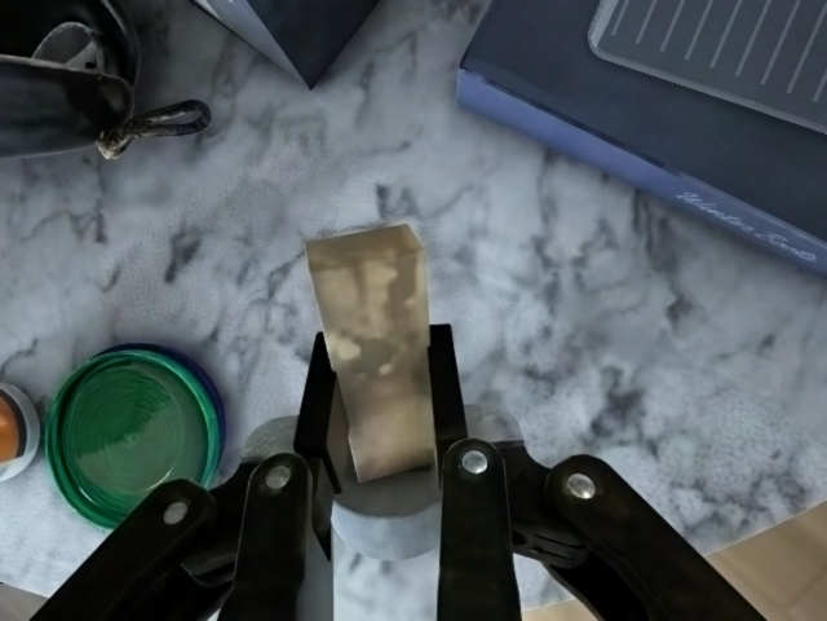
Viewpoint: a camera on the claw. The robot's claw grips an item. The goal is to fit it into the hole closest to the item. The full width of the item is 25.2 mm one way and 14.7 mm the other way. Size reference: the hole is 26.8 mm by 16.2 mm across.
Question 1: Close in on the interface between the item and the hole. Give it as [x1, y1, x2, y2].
[190, 140, 650, 600]
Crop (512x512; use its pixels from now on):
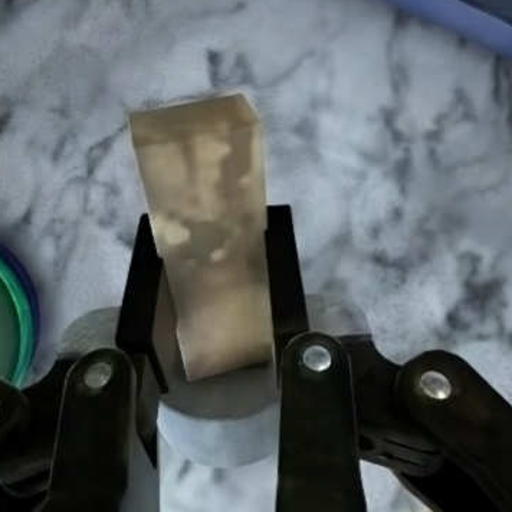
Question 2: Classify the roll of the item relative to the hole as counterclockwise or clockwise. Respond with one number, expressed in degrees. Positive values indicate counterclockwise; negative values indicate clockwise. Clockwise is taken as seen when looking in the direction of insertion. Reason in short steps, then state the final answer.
Across its leading end, its midline runs from (184, 361) to (268, 337)
Matched to the hole, that would run from (184, 349) to (270, 349)
So it's rolled about 19° counterclockwise
Answer: +19
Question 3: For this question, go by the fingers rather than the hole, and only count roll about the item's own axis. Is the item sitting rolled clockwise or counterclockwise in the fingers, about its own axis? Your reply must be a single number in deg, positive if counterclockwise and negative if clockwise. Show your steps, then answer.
Across its leading end, its midline runs from (184, 361) to (268, 337)
Square in the fingers, that would run from (183, 352) to (270, 346)
So it's rolled about 14° counterclockwise
Answer: +14
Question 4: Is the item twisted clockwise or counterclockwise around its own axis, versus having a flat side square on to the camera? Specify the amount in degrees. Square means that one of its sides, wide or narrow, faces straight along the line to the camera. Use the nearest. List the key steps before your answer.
Across its leading end, its midline runs from (184, 361) to (268, 337)
Square to the camera, that would run from (183, 357) to (269, 341)
So it's rolled about 6° counterclockwise
Answer: Counterclockwise, 6°
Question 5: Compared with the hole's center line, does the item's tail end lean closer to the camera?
Yes
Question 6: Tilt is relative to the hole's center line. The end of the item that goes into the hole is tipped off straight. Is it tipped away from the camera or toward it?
away
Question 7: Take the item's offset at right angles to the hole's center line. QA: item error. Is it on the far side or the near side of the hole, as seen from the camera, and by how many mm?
Near side, 2.9 mm
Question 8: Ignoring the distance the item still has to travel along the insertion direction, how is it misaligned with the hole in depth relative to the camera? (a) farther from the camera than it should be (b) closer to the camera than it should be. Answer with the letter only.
b
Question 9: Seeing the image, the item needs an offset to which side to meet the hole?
The left
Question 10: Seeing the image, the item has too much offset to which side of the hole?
The right
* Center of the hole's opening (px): (224, 346)
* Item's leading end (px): (226, 349)
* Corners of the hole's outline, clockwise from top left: (184, 326), (270, 325), (268, 368), (174, 369)
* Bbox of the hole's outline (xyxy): [174, 325, 270, 369]
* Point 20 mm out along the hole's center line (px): (215, 296)
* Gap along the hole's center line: 1.8 mm
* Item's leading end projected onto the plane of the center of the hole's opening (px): (227, 353)
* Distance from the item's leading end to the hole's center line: 3.0 mm
